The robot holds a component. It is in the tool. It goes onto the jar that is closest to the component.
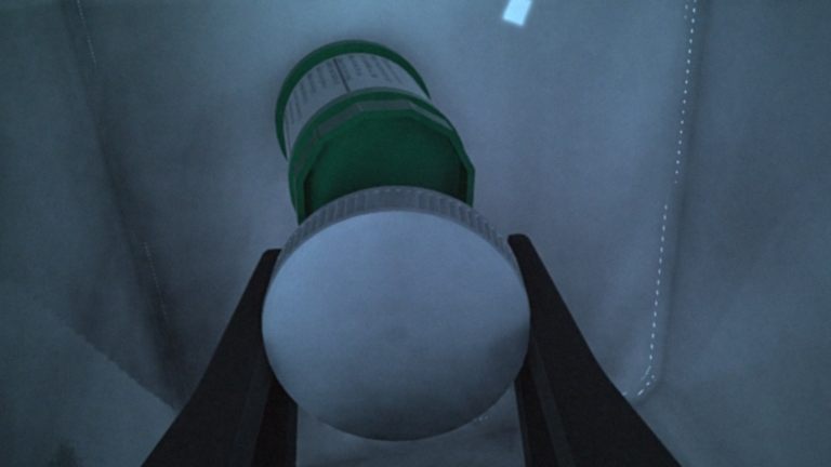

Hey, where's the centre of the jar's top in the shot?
[387, 196]
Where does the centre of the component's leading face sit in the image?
[397, 305]
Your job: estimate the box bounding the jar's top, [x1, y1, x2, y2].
[295, 108, 475, 276]
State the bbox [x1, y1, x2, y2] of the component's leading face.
[269, 186, 523, 408]
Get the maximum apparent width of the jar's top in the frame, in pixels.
184 px
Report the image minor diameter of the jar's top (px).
164 px
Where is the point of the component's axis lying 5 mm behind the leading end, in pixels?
[396, 321]
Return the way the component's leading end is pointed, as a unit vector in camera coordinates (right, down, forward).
[-0.02, -0.40, 0.92]
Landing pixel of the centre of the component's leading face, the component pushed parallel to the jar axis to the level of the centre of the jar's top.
[371, 231]
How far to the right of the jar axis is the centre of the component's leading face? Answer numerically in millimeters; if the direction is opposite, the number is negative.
-5
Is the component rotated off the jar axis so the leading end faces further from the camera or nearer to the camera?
further
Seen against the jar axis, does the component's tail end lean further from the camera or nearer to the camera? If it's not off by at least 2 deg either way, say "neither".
nearer
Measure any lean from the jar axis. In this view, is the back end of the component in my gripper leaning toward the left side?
Yes
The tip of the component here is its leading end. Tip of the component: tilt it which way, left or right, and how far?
9° to the left
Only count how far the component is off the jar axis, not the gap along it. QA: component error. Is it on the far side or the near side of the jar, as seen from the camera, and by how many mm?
Far side, 6 mm
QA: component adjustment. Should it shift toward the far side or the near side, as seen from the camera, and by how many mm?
Near side, 6 mm
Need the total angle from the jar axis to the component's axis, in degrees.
11 deg
